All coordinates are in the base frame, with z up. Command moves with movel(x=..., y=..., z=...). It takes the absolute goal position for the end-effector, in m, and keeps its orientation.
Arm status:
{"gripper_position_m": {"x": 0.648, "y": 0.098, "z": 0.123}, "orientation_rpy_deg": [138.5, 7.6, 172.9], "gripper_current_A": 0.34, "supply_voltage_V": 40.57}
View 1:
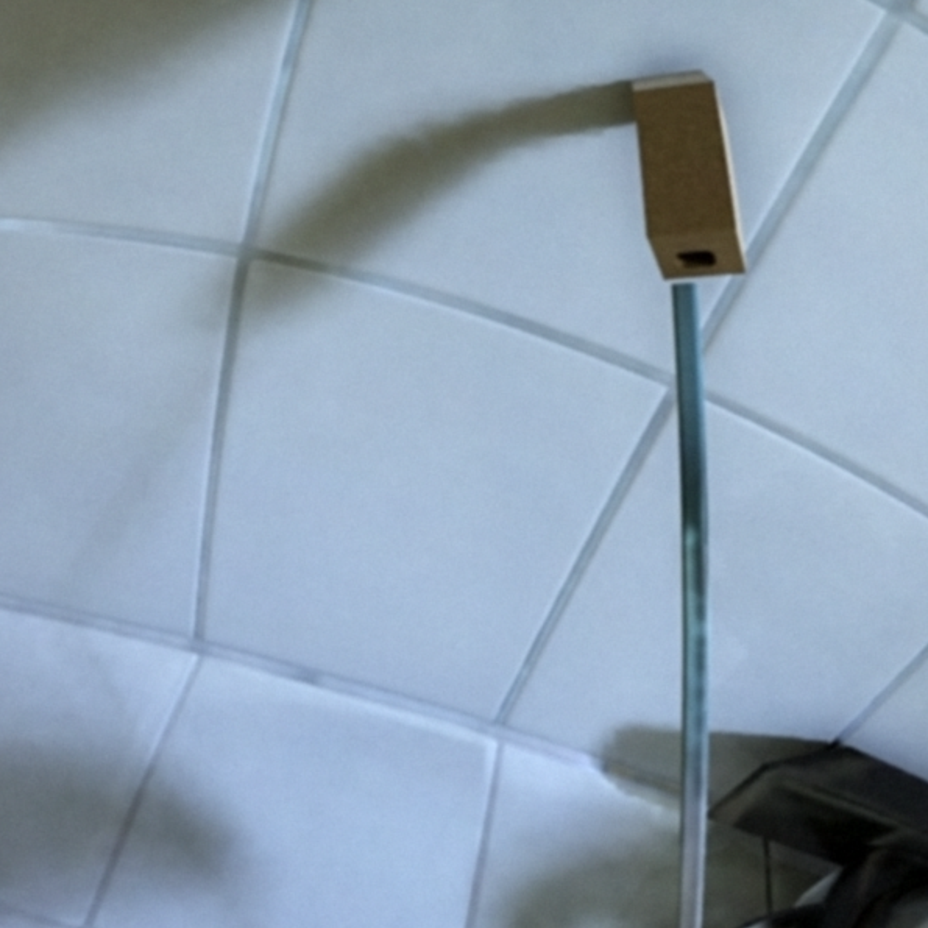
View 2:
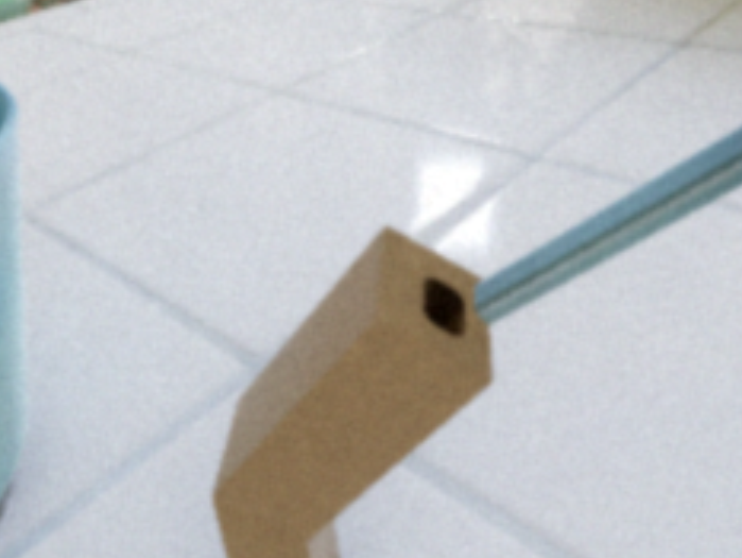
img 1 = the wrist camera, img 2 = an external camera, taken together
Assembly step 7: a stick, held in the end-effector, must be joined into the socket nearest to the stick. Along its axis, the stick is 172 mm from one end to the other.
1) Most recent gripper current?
0.34 A
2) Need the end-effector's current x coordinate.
0.648 m
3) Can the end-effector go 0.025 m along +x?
movel(x=0.673, y=0.098, z=0.123)
